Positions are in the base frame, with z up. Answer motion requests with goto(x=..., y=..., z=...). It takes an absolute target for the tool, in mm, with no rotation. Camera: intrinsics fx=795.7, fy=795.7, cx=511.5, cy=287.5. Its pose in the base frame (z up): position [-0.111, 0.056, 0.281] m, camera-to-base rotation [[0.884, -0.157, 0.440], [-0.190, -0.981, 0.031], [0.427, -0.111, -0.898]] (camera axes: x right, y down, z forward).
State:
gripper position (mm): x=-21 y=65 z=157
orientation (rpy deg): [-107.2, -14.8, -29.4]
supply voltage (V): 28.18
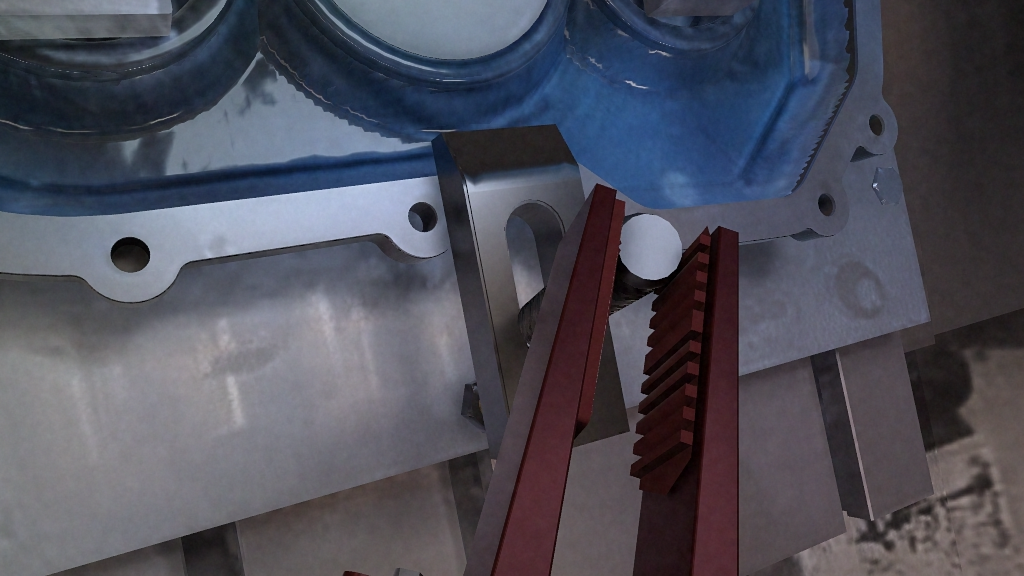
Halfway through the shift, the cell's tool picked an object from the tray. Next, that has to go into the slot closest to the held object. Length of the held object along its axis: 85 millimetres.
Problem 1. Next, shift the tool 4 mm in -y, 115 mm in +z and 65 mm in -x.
goto(x=-86, y=61, z=272)
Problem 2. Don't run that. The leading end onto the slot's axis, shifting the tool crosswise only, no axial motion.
goto(x=-14, y=76, z=157)
